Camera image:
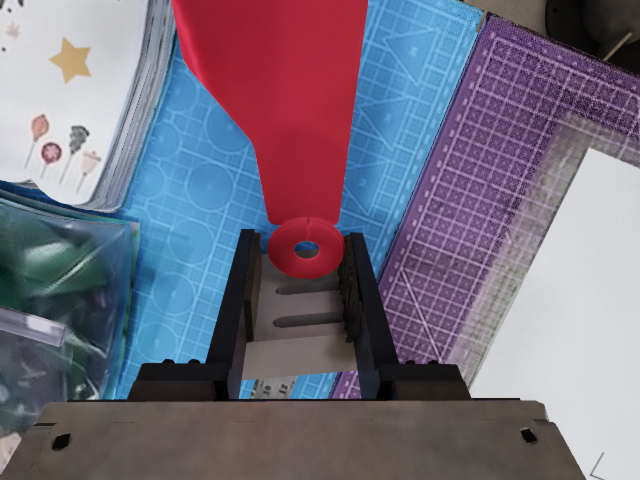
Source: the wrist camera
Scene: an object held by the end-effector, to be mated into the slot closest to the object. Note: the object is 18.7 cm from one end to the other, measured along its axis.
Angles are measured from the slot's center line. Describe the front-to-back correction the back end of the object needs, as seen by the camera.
Leaning toward the camera
